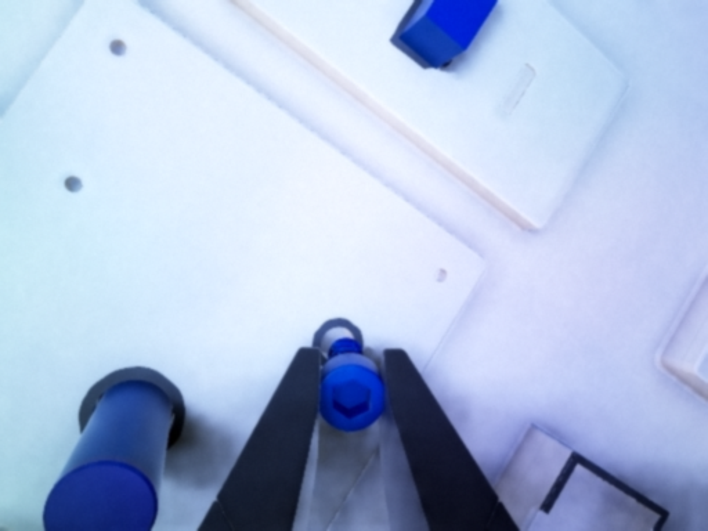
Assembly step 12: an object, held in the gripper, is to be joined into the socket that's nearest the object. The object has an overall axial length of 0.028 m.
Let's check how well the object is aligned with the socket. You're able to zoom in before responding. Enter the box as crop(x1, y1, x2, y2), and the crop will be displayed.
crop(300, 280, 450, 430)
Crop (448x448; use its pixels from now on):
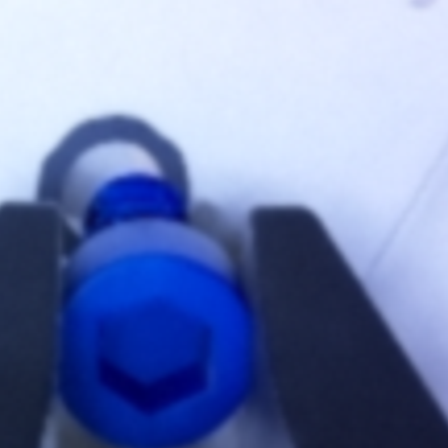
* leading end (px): [136, 222]
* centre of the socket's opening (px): [113, 194]
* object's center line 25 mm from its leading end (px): [151, 336]
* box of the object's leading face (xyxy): [83, 171, 188, 272]
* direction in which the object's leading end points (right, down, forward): [-0.05, -0.12, 0.99]
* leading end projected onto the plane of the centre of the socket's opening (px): [110, 198]
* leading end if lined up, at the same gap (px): [139, 218]
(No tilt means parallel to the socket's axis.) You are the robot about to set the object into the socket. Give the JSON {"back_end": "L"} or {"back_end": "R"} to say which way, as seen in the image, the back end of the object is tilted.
{"back_end": "L"}
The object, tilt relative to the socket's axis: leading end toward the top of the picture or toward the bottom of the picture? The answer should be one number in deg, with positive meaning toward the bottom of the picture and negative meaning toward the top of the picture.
-2
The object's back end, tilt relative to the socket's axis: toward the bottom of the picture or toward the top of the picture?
down
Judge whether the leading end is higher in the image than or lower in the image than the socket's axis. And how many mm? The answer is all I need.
0 mm
